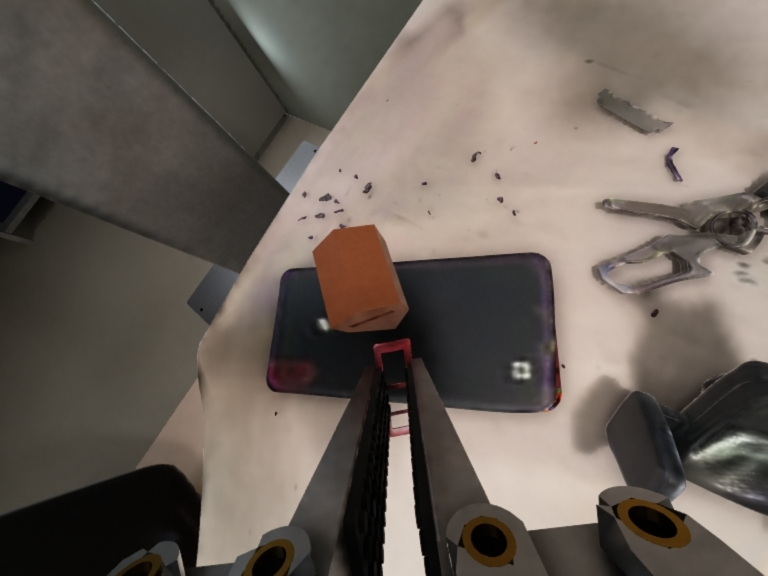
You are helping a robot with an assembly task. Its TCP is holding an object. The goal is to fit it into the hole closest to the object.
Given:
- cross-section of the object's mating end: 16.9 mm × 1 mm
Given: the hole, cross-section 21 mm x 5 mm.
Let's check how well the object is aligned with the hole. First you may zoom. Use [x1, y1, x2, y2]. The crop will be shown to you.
[280, 280, 480, 480]
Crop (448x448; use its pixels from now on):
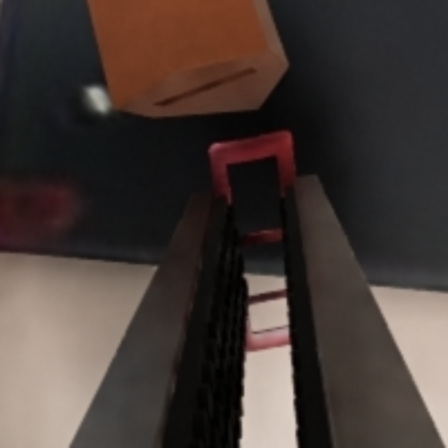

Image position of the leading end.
[248, 136]

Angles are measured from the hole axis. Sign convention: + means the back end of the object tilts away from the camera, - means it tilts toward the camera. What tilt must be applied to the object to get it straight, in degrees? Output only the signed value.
-14

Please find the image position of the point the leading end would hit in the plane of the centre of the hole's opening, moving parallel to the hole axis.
[232, 82]

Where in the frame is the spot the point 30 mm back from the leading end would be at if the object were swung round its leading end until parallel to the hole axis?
[299, 299]

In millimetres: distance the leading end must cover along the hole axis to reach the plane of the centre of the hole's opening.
11.2 mm

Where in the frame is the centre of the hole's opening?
[205, 87]

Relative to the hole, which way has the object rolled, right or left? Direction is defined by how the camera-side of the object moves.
Right

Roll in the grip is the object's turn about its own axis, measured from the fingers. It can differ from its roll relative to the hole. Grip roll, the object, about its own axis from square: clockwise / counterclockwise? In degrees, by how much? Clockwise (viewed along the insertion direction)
Counterclockwise, 3 degrees

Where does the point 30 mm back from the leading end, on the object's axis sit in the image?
[278, 294]
